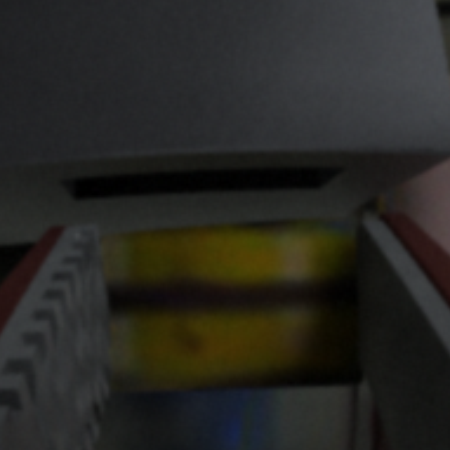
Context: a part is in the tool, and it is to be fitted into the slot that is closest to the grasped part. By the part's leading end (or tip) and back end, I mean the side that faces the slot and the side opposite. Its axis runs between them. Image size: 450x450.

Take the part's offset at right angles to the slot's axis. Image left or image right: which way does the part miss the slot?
Image right
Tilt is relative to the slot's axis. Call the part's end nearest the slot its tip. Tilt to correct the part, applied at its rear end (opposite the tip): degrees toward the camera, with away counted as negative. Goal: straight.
3°
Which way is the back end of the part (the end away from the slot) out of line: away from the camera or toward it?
Away from the camera
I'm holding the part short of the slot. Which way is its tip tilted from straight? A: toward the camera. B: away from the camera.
A
